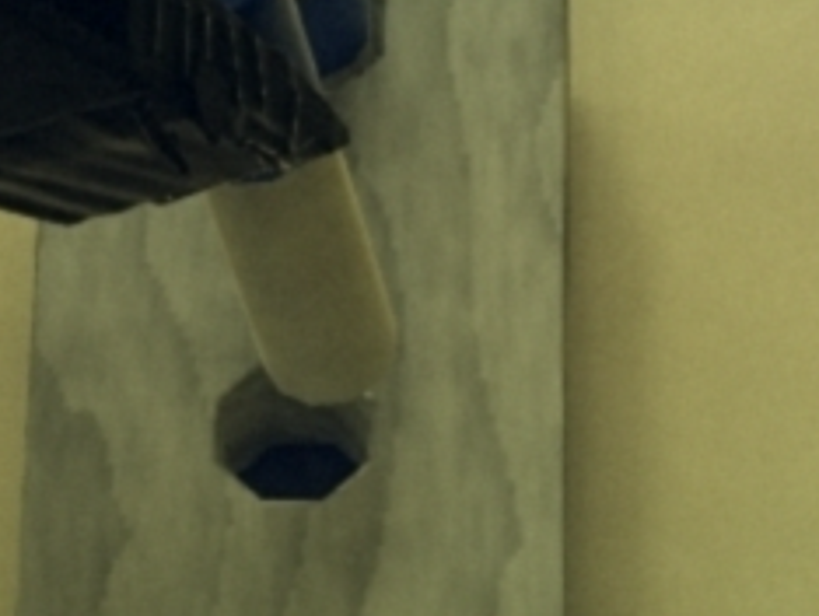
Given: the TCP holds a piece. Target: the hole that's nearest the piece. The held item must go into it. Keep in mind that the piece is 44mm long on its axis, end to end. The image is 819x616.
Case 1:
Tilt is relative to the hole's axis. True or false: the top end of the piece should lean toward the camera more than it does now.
True
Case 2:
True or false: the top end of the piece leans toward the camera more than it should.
False
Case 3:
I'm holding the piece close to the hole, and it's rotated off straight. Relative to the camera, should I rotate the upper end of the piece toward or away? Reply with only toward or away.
toward
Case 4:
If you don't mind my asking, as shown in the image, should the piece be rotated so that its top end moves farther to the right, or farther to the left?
Its top end should move 7° farther to the right.
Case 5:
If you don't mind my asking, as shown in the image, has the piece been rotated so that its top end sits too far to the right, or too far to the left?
Its top end sits 7° too far to the left.
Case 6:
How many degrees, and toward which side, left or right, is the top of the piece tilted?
7 degrees, left
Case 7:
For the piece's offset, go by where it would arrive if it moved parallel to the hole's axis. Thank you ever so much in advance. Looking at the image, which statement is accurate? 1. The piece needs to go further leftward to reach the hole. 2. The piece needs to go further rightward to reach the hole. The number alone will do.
1
